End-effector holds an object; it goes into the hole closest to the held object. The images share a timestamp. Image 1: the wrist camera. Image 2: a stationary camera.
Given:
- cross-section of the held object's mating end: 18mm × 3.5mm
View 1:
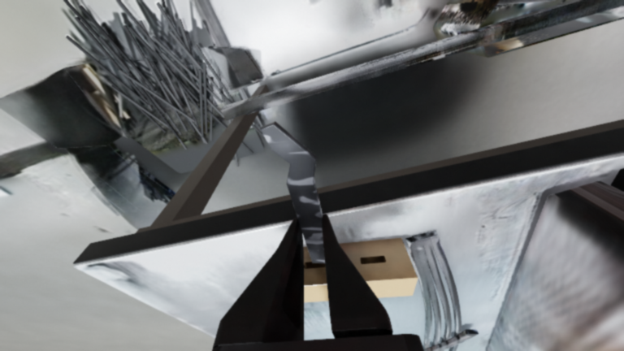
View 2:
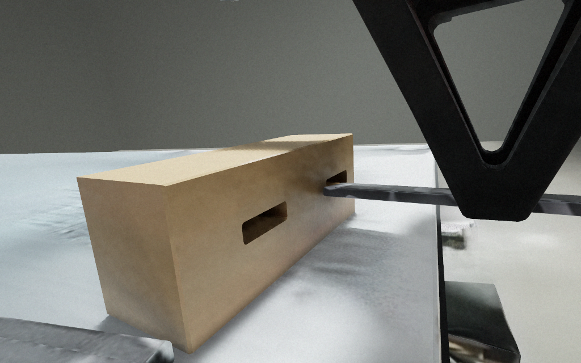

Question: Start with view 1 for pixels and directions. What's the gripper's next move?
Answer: Turn the object 8° anticlockwise, as seen from its rear end. Shift the object 0.61 cm to the left. Then push it straight in.
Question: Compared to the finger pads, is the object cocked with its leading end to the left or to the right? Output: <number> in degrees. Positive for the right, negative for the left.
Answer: 0
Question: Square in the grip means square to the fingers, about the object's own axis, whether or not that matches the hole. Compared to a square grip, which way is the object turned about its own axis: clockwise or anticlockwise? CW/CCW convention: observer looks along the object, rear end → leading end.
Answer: Clockwise
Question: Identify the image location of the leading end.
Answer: (322, 261)
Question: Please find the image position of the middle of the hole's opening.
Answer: (315, 264)
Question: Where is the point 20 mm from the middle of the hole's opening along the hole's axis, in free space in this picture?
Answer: (312, 251)
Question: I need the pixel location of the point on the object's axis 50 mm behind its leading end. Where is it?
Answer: (312, 224)
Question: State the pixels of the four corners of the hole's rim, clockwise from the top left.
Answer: (304, 262), (327, 260), (327, 266), (304, 268)
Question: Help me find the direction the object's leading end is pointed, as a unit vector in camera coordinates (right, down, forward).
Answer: [0.18, 0.78, 0.60]
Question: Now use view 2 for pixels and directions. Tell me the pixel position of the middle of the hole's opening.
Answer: (337, 181)
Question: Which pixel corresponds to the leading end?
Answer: (333, 188)
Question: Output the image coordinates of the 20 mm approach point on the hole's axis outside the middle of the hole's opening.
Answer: (388, 184)
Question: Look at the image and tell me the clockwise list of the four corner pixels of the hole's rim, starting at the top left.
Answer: (326, 179), (346, 169), (346, 182), (326, 195)
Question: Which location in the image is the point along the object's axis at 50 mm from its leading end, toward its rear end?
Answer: (489, 199)
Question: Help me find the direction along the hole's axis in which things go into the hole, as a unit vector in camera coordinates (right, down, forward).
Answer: [-0.85, -0.05, 0.52]
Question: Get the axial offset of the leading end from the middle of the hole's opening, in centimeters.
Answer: 0.08 cm
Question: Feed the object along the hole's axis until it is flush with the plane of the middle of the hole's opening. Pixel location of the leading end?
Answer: (331, 188)
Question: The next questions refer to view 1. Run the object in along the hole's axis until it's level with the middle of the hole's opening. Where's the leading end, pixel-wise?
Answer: (322, 262)
